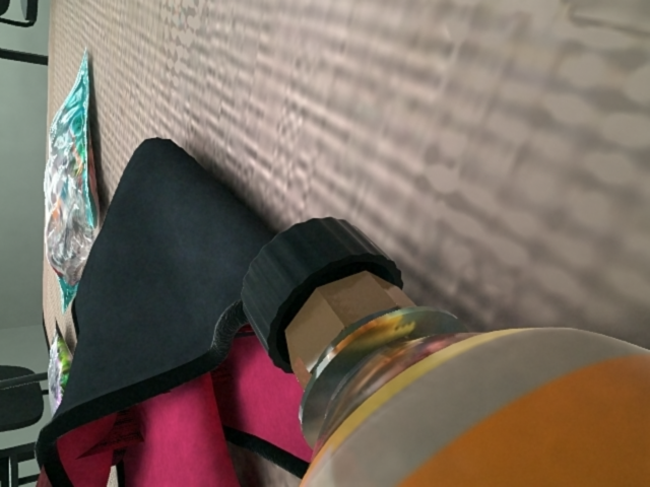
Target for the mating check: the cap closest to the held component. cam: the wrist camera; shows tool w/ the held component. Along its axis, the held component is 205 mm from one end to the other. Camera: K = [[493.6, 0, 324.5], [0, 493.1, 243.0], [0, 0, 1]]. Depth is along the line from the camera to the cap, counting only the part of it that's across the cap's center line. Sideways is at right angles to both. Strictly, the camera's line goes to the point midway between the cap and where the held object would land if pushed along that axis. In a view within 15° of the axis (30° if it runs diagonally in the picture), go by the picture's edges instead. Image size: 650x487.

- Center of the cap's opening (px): (339, 317)
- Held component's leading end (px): (345, 327)
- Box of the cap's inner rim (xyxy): [276, 261, 395, 368]
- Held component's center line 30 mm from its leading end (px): (434, 449)
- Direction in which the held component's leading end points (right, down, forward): [-0.41, -0.48, 0.78]
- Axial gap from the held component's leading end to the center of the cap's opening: 3 mm
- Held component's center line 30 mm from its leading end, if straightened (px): (445, 454)
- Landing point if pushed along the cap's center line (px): (338, 318)
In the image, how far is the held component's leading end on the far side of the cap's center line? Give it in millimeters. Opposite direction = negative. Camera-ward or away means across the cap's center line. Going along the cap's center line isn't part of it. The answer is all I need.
0
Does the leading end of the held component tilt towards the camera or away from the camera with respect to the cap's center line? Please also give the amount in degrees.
Away, 8°
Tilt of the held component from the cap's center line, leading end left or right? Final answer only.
Right
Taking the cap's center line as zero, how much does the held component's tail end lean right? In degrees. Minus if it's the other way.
-2
